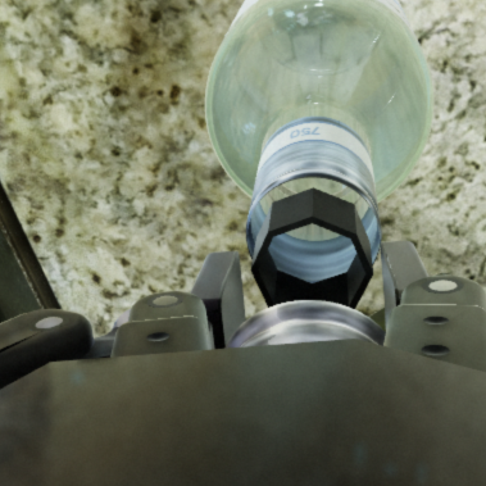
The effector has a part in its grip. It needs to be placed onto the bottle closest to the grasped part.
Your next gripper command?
Swing the part's rear end 8° closer to the camera, pivoting on its leading end. Then guide it straight on.
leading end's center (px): [310, 368]
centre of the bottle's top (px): [311, 271]
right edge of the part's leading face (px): [400, 371]
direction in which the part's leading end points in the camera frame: [0.09, -0.48, 0.87]
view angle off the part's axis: 42°
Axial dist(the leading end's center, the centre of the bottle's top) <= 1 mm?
no
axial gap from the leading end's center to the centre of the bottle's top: 30 mm
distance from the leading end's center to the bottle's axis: 2 mm
